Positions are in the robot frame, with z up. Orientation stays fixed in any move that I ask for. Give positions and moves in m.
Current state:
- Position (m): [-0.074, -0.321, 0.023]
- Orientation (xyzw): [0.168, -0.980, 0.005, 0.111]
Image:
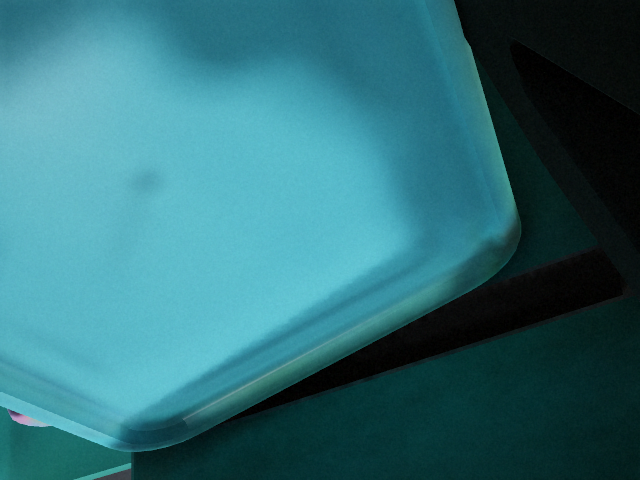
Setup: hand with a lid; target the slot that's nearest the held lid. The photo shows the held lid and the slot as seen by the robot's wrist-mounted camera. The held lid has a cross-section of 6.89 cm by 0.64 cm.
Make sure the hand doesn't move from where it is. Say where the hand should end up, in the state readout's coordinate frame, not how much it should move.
[-0.074, -0.321, 0.023]
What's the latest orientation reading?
[0.168, -0.980, 0.005, 0.111]
